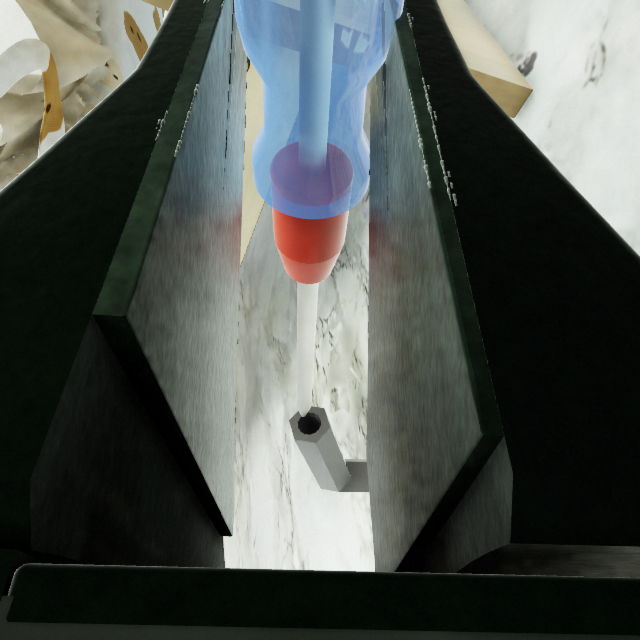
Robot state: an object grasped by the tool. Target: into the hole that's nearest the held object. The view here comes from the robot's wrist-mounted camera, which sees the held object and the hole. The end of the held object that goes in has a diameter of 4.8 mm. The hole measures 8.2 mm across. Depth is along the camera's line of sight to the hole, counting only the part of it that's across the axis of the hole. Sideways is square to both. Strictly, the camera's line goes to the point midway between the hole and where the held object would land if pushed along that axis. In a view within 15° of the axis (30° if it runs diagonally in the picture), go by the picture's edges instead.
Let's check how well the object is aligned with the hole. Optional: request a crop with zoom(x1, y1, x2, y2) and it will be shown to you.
zoom(250, 350, 360, 460)
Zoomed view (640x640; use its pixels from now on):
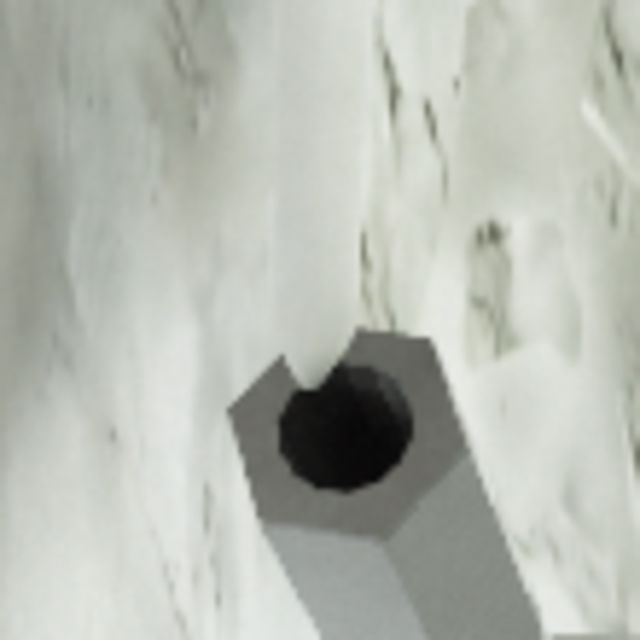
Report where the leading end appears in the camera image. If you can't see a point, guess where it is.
[310, 378]
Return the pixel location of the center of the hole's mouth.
[345, 427]
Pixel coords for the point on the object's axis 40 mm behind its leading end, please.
[321, 50]
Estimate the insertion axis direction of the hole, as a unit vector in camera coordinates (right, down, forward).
[0.18, 0.56, 0.81]
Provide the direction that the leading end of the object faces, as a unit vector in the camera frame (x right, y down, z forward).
[-0.04, 0.52, 0.85]
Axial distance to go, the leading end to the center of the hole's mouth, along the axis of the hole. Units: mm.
7 mm
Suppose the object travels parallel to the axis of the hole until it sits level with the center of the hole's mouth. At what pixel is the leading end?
[335, 432]
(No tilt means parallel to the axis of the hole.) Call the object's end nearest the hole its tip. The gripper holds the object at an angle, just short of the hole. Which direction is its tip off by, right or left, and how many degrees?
Left, 10 degrees
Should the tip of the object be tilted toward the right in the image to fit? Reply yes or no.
yes
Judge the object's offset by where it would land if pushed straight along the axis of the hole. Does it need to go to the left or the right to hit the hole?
right
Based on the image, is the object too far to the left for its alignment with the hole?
Yes
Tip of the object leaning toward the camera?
No
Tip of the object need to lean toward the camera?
Yes
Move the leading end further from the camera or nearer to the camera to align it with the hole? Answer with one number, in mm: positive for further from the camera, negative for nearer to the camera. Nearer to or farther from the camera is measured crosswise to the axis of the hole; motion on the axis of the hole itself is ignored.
0
